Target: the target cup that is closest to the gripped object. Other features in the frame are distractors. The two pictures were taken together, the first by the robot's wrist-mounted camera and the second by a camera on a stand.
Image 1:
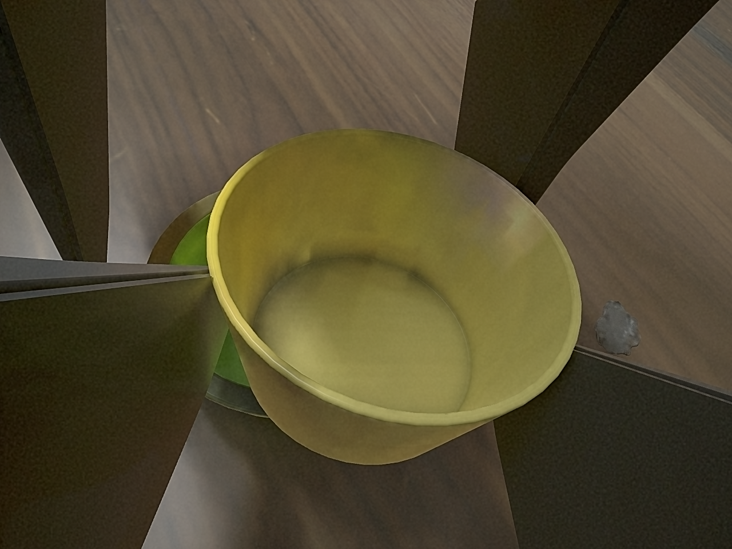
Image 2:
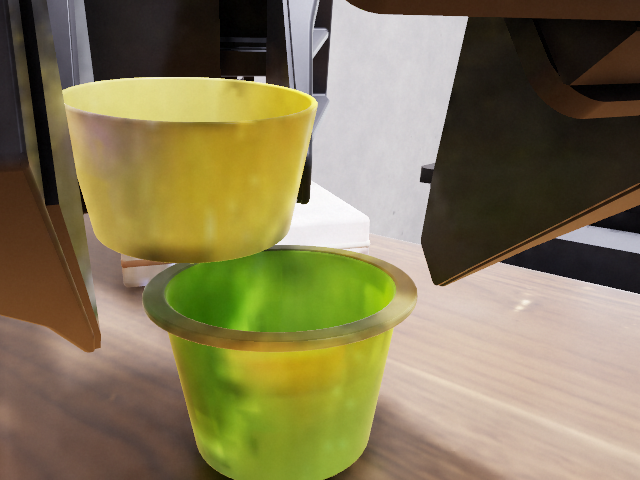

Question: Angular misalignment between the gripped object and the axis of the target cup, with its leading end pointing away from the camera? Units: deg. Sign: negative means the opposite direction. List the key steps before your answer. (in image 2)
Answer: If it were straight, the gripped object would be seen about 76° from end-on
It's seen about 68° from end-on
Its top leans 76 - 68 = 8° closer to the camera, so its leading end points farther from the camera
=> 8
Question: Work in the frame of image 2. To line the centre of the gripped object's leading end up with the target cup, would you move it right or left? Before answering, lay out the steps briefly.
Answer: Leading end at [195, 223], target cup at [281, 282]
Gap along the axis ≈ 9.8 mm
Pushed straight in, it lands at [197, 264]
Its miss has a component of 83.5 px left
Scale that way ≈ 4.62 px/mm
Offset = 83.5 / 4.62 = 18.1 mm
=> Right
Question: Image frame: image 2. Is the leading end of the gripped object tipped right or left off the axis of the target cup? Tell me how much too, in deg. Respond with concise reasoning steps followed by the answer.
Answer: Leading end at [195, 223]
20 mm back along its center line: [192, 134]
If it were straight, that would be at [190, 132]
The difference has a component of 3.0 px right
At about 4.81 px/mm, that's 3.0 / 4.81 = 0.6 mm
Its top leans asin(0.6 / 20) = 2° that way, so its leading end points left
=> Left, 2°
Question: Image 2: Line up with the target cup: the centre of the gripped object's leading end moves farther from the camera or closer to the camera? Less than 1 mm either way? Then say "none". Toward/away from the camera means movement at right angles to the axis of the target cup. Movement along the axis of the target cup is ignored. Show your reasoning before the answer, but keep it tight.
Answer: Image 2: leading end at [195, 223], target cup at [281, 282]
Image 1: leading end at [363, 345], target cup at [285, 281]
Let g be the gap along the axis, d the offset away from image 2's camera, and s the offset to the right in image 2
s ≈ -18.1 mm
In image 2 it looks 13.6 mm out along the axis: 0.94 g + 0.35 d + 0.03 s = 13.6
In image 1 it looks -9.6 mm out along the axis: 0.51 g - 0.85 d + 0.15 s = -9.6
Solving: g = 9.8 mm, d = 14.0 mm
=> Closer
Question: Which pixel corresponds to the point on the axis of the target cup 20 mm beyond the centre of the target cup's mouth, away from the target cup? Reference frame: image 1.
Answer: [294, 224]
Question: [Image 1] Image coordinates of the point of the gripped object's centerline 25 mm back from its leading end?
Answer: [398, 256]
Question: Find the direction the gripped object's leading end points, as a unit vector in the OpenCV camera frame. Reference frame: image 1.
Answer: [-0.20, 0.62, 0.76]
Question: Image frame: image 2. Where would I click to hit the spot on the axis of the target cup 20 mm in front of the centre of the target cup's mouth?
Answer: [280, 188]
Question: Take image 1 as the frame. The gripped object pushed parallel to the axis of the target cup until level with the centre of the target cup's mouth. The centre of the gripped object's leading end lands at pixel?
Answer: [353, 365]
